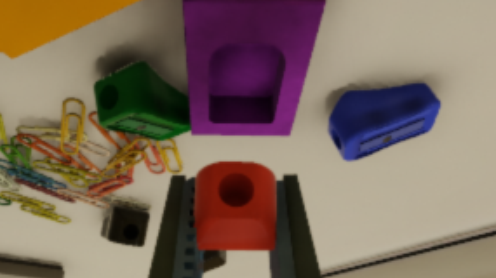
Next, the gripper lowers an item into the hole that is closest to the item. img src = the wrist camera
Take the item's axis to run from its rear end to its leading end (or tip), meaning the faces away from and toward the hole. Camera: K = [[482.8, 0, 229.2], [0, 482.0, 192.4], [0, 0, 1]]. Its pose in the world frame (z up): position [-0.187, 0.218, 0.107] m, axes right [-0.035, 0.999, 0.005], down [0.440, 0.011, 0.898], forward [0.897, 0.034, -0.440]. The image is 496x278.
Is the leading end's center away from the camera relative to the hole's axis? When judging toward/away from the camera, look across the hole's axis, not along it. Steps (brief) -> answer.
Leading end at (235, 187), hole at (244, 88)
Gap along the axis ≈ 33.4 mm
Pushed straight in, it lands at (233, 84)
Its miss has a component of 4.1 px toward the camera
Scale that way ≈ 2.18 px/mm
Offset = 4.1 / 2.18 = 1.9 mm
Final answer: no
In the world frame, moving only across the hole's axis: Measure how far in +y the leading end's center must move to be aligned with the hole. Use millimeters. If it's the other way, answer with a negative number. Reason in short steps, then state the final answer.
Move right ≈ 3.1 mm, along [-0.06, 1.00, 0.00]
Move away from the camera ≈ 1.9 mm, along [1.00, 0.06, 0.00]
y: 3.1 × 1.0 + 1.9 × 0.06 = 3.2 mm
Final answer: 3.2
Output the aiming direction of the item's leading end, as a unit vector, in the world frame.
[-0.12, 0.02, -0.99]
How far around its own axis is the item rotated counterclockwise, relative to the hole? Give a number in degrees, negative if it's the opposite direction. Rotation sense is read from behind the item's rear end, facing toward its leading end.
1
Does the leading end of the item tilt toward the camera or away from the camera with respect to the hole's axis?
toward
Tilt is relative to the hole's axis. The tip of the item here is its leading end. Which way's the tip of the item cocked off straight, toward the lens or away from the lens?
Toward
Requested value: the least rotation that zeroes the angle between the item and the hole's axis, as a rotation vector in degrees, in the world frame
[-1, -7, 0]
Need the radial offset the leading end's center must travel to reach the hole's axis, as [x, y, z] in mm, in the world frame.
[1.7, 3.2, 0.0]
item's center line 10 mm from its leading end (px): (234, 224)
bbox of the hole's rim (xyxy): [208, 43, 285, 124]
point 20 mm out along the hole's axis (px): (246, 146)
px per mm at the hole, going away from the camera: 2.2
